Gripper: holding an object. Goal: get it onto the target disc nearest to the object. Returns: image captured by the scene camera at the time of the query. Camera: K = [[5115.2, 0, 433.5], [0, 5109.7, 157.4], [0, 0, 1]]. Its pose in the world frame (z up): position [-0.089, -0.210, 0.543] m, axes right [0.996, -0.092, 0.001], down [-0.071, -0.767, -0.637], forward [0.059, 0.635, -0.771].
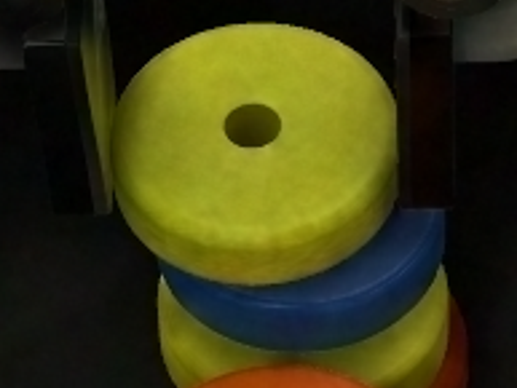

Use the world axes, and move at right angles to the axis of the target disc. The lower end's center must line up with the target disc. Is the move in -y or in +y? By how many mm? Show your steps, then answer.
Move right ≈ 5.1 mm, along [1.00, -0.05, 0.00]
Move away from the camera ≈ -1.7 mm, along [0.05, 1.00, 0.00]
y: 5.1 × -0.05 + -1.7 × 1.0 = -2.0 mm
Final answer: -y, 2.0 mm

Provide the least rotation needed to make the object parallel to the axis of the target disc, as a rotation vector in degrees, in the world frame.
[-1, 2, 0]

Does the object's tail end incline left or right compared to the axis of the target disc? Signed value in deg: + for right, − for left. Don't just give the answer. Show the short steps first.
Lower end at [258, 177]
10 mm back along its center line: [254, 128]
If it were straight, that would be at [256, 127]
The difference has a component of 2.4 px left
At about 7.91 px/mm, that's 2.4 / 7.91 = 0.3 mm
Its tail end leans asin(0.3 / 10) = 2° that way, so its lower end points right
Final answer: -2

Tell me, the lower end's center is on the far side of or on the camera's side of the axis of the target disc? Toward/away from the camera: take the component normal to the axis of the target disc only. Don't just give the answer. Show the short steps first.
Lower end at [258, 177], target disc at [298, 193]
Gap along the axis ≈ 1.3 mm
Pushed straight on, it lands at [258, 184]
Its miss has a component of 10.4 px away from the camera
Scale that way ≈ 6.03 px/mm
Offset = 10.4 / 6.03 = 1.7 mm
Final answer: Far side

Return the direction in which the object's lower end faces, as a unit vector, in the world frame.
[0.03, 0.01, -1.00]

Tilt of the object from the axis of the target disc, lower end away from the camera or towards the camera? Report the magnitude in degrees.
Away, 1°

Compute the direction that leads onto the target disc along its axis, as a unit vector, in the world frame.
[0.00, 0.00, -1.00]

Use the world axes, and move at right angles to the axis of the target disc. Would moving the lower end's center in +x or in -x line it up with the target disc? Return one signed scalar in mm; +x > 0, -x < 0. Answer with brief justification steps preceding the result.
Move right ≈ 5.1 mm, along [1.00, -0.05, 0.00]
Move away from the camera ≈ -1.7 mm, along [0.05, 1.00, 0.00]
x: 5.1 × 1.0 + -1.7 × 0.05 = 5.0 mm
Final answer: 5.0

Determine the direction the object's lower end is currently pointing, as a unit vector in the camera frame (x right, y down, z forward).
[0.03, 0.63, 0.78]

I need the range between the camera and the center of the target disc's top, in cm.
65.5 cm

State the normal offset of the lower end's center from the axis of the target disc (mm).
5.4 mm
